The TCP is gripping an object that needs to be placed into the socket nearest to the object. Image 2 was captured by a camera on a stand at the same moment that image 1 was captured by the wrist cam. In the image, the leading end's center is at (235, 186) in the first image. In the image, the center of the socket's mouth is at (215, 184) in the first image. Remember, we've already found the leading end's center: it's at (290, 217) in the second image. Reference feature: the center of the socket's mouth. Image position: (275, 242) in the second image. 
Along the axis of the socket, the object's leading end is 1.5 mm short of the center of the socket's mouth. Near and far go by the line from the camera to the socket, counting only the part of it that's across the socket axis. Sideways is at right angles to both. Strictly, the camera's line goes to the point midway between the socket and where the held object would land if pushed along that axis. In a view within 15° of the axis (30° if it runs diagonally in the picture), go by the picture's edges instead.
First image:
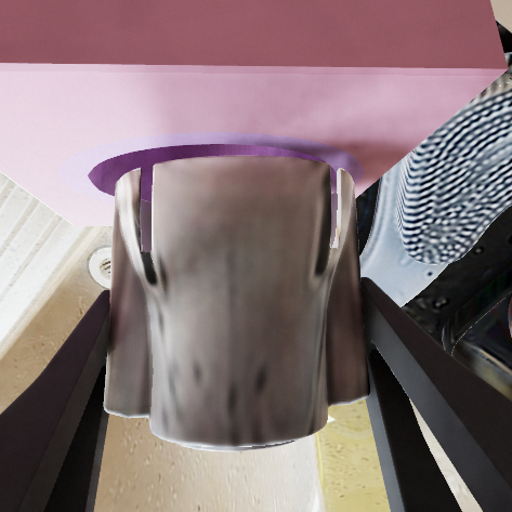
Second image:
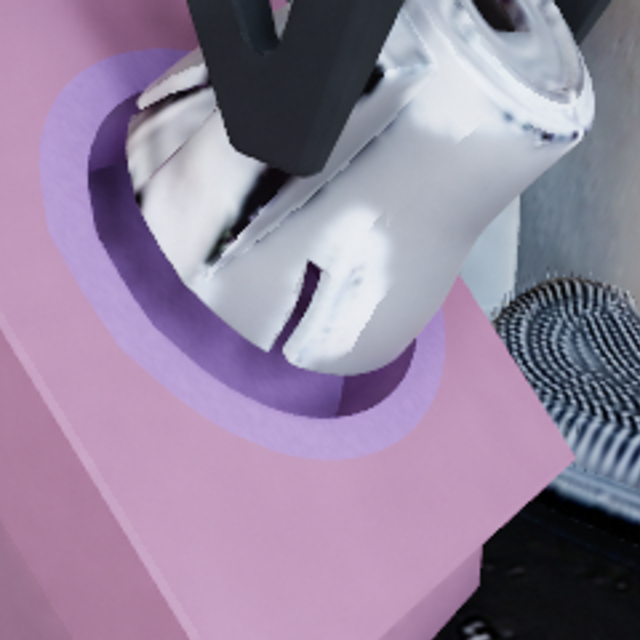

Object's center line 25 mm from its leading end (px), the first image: (239, 283)
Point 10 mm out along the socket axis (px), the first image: (214, 220)
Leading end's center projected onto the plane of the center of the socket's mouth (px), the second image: (286, 221)
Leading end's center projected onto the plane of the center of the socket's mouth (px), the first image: (235, 180)
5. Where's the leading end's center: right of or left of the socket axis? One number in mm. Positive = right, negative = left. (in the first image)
6
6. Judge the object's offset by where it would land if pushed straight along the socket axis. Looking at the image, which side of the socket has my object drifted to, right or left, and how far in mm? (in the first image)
Right, 6 mm
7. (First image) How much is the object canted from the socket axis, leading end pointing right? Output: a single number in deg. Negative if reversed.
-1
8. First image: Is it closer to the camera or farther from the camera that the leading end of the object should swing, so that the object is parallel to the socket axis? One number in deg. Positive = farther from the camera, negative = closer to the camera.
1
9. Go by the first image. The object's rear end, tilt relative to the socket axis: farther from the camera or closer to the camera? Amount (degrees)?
1° farther
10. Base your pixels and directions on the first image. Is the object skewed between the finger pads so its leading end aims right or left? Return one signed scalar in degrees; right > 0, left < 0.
-1
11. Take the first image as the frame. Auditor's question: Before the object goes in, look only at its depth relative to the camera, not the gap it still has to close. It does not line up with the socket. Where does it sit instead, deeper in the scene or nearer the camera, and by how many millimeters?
Nearer the camera, 3 mm
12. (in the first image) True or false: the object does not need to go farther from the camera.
False
